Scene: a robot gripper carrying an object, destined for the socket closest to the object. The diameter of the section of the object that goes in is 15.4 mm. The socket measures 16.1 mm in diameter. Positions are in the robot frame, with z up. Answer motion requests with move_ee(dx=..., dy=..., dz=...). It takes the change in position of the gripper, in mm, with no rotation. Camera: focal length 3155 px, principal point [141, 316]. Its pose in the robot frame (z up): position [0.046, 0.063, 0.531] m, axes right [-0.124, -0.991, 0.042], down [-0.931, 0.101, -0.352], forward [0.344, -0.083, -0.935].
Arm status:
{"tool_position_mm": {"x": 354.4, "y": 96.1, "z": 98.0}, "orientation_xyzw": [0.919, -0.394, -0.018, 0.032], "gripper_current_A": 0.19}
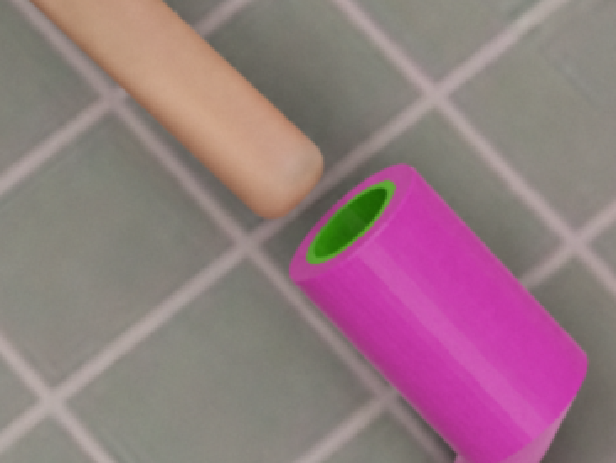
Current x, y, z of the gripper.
{"x": 354.4, "y": 96.1, "z": 98.0}
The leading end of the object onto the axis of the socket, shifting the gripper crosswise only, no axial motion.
move_ee(dx=-2.5, dy=-2.4, dz=6.6)
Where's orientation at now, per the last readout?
[0.919, -0.394, -0.018, 0.032]
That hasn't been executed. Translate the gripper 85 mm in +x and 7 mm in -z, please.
move_ee(dx=85.0, dy=0.0, dz=-7.0)
